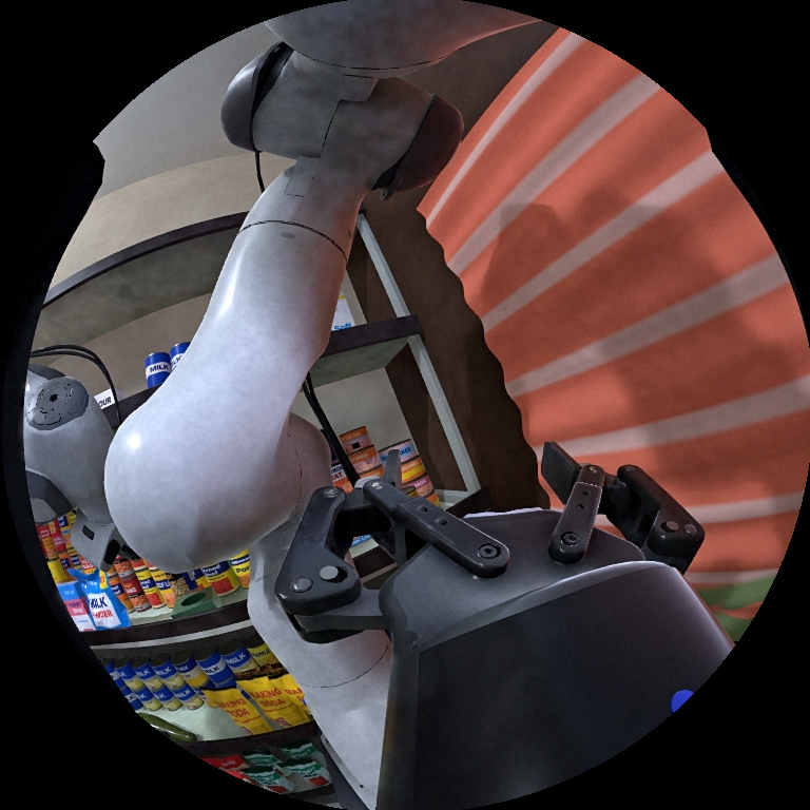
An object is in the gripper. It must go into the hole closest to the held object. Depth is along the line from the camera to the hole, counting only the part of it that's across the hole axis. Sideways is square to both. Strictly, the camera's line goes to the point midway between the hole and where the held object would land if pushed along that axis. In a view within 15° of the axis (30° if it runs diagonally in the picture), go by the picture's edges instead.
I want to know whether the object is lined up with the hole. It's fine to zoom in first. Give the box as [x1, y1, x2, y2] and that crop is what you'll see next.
[140, 550, 250, 660]
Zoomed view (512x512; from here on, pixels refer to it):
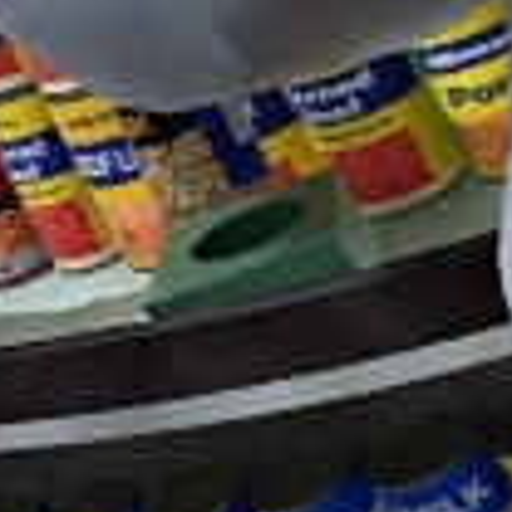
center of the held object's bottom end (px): (221, 196)
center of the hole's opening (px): (248, 230)
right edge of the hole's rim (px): (306, 203)
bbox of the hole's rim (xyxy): [190, 199, 307, 261]
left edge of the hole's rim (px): (190, 256)
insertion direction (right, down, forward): [0.37, 0.93, -0.07]
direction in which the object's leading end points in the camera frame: [0.45, 0.88, -0.17]
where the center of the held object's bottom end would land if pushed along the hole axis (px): (240, 230)
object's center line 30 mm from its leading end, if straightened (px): (184, 128)

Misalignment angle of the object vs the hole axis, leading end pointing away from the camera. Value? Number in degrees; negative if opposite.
-7

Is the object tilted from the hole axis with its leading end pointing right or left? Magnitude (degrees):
left, 2 degrees

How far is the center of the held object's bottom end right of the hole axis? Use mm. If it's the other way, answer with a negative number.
-3.4

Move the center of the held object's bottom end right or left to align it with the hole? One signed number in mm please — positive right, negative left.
3.4
